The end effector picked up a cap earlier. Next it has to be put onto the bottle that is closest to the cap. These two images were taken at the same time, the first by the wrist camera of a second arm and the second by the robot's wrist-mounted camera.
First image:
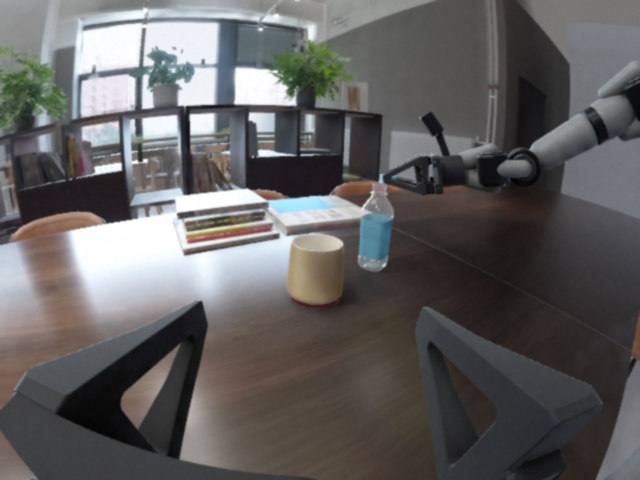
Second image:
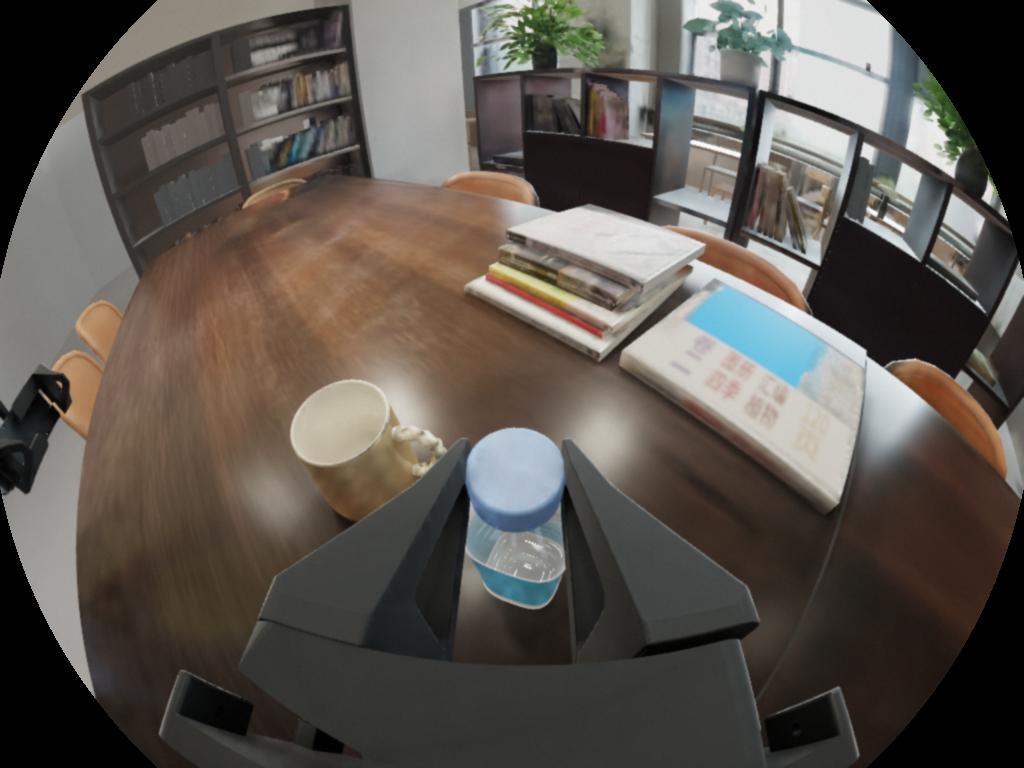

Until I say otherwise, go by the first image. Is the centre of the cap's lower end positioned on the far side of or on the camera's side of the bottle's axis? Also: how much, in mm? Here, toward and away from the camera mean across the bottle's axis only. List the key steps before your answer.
The first image: lower end at (387, 183), bottle at (379, 184)
The second image: lower end at (515, 489), bottle at (524, 458)
Let g be the gap along the axis, d the offset away from the first image's camera, and s the offset to the right in the first image
s ≈ 14.2 mm
In the first image it looks 2.3 mm out along the axis: 0.99 g + 0.16 d = 2.3
In the second image it looks -2.8 mm across the axis (right is positive): 1.0 d + 0.04 s = -2.8
Solving: g = 2.9 mm, d = -3.4 mm
Final answer: 3.4 mm to the camera's side
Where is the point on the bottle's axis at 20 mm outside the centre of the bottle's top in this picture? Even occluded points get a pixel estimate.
(380, 173)
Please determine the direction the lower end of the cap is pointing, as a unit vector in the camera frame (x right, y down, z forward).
[-0.10, 0.93, 0.35]
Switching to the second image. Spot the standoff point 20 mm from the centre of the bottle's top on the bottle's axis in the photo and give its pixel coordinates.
(523, 424)
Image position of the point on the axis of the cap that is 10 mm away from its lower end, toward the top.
(515, 476)
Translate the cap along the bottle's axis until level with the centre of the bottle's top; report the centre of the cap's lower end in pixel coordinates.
(515, 493)
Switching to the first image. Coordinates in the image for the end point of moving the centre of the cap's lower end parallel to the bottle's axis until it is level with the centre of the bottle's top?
(387, 185)
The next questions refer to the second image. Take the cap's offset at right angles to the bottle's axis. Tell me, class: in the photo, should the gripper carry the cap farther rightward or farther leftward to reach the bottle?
It should carry it farther rightward.
